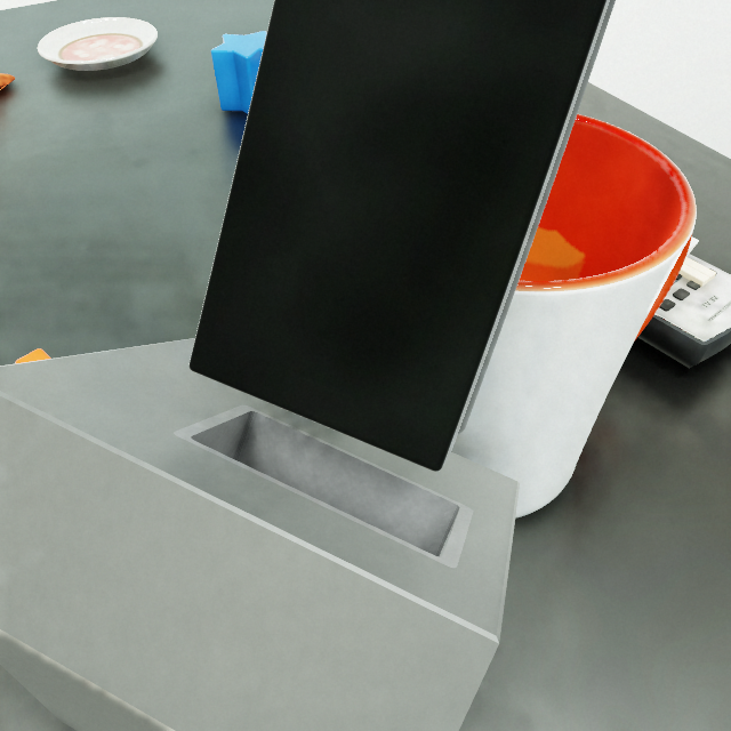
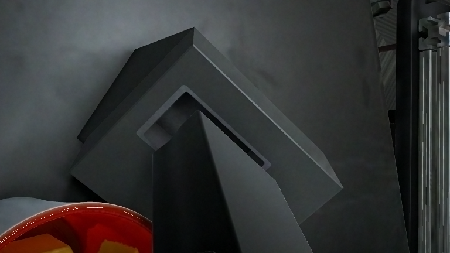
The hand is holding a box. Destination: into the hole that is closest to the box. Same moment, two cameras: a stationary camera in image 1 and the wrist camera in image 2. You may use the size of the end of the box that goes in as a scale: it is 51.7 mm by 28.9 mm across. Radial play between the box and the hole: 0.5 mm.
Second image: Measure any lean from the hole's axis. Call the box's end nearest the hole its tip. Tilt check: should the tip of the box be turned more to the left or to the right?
right
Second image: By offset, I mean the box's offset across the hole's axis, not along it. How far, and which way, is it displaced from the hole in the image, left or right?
4.5 mm right
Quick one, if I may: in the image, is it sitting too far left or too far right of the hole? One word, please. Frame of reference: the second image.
right
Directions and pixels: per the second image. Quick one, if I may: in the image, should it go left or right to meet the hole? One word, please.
left
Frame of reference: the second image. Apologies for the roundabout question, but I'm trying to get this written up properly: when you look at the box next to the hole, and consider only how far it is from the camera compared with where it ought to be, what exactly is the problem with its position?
It's too far from the camera
